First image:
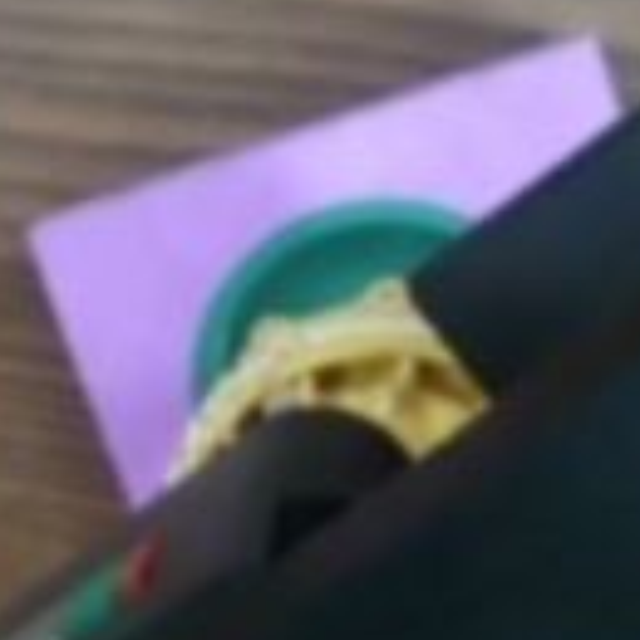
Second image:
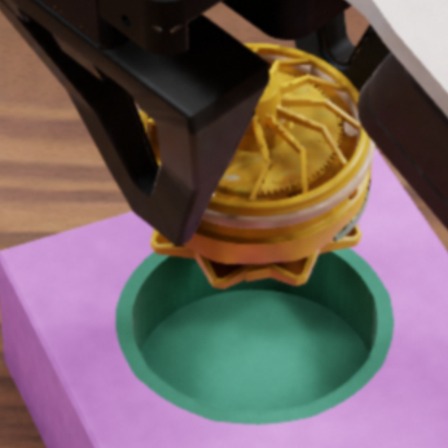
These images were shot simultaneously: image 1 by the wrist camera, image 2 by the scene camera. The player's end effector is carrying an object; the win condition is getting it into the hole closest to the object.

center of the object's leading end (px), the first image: (383, 462)
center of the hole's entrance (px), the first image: (384, 390)
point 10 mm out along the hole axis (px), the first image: (385, 407)
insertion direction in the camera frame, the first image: [0.03, -0.08, 1.00]
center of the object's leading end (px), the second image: (252, 203)
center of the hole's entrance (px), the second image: (254, 318)
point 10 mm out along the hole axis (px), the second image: (255, 287)
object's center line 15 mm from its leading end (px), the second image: (253, 155)
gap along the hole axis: 36.1 mm
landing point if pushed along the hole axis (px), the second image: (252, 319)
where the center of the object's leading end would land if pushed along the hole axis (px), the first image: (380, 392)
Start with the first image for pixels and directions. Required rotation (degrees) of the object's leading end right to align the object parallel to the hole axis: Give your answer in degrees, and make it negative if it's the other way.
-0.2
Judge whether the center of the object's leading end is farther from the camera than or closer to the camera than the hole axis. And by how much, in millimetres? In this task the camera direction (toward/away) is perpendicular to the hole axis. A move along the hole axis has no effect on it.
0.3 mm farther
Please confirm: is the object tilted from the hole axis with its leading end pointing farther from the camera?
no
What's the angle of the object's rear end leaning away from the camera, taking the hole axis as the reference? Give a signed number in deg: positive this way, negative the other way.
3.4
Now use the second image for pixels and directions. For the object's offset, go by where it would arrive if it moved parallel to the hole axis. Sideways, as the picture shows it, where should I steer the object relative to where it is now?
Further right
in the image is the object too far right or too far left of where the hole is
too far left
